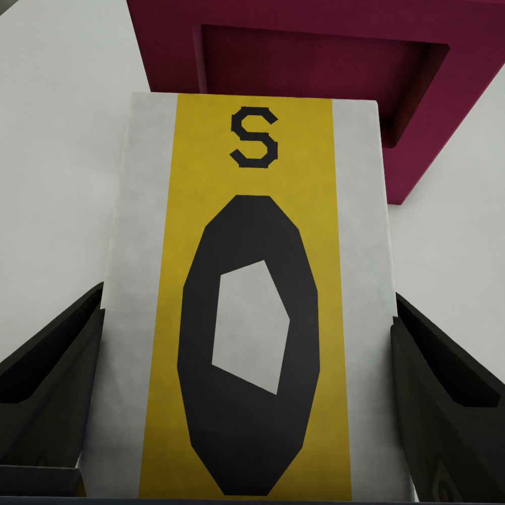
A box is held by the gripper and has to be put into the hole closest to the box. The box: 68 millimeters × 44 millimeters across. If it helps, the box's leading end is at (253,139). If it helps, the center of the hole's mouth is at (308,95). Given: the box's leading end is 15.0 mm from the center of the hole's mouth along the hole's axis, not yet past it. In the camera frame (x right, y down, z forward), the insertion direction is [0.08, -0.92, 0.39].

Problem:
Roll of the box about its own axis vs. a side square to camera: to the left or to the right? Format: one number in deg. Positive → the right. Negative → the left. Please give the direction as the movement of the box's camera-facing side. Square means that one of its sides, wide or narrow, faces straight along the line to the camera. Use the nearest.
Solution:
1

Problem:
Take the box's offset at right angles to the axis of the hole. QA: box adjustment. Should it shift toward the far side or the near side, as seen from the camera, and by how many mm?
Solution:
Near side, 4 mm

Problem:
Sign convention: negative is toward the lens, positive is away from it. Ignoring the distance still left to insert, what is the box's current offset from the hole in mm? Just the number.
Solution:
4

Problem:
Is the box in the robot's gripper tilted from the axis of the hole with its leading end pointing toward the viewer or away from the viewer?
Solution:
Toward

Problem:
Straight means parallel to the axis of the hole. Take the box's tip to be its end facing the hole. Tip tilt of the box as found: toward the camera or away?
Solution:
As found, the tip is tilted 3° toward the camera.

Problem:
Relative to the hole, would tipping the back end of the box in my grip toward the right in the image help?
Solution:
No

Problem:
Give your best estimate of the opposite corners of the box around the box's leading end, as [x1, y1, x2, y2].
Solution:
[130, 88, 378, 176]

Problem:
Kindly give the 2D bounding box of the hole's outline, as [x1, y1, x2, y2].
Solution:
[191, 23, 452, 148]

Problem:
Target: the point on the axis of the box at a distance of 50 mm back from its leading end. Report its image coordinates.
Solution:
(249,290)

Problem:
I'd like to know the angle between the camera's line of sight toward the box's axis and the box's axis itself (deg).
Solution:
56°

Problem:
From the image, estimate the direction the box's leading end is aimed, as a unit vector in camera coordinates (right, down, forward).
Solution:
[0.02, -0.94, 0.34]

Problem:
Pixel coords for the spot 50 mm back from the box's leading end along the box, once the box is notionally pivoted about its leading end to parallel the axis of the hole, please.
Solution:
(239,287)

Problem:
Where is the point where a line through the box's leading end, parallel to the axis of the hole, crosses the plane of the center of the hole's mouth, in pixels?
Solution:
(256,102)
